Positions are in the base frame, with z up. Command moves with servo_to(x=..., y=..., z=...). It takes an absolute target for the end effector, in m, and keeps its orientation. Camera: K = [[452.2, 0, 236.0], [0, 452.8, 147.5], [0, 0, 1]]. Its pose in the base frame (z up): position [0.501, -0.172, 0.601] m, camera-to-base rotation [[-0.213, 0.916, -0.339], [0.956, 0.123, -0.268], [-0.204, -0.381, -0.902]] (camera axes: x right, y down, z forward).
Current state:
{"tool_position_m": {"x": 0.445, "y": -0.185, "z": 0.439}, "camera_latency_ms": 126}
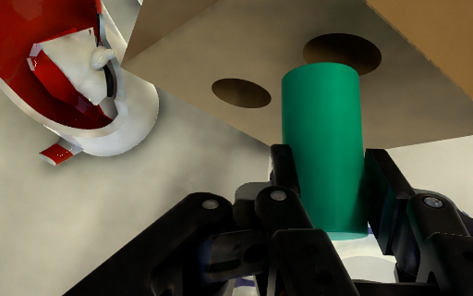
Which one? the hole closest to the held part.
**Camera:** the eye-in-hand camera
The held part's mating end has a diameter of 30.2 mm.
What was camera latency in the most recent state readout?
126 ms
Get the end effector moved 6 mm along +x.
servo_to(x=0.451, y=-0.185, z=0.439)
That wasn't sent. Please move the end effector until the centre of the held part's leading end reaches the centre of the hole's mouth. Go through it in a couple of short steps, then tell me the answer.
Now at {"x": 0.445, "y": -0.185, "z": 0.439}
Move by {"x": -0.014, "y": 0.007, "z": -0.004}
x: 0.445 - 0.014 = 0.431
y: -0.185 + 0.007 = -0.178
z: 0.439 - 0.004 = 0.435
Answer: servo_to(x=0.431, y=-0.178, z=0.435)
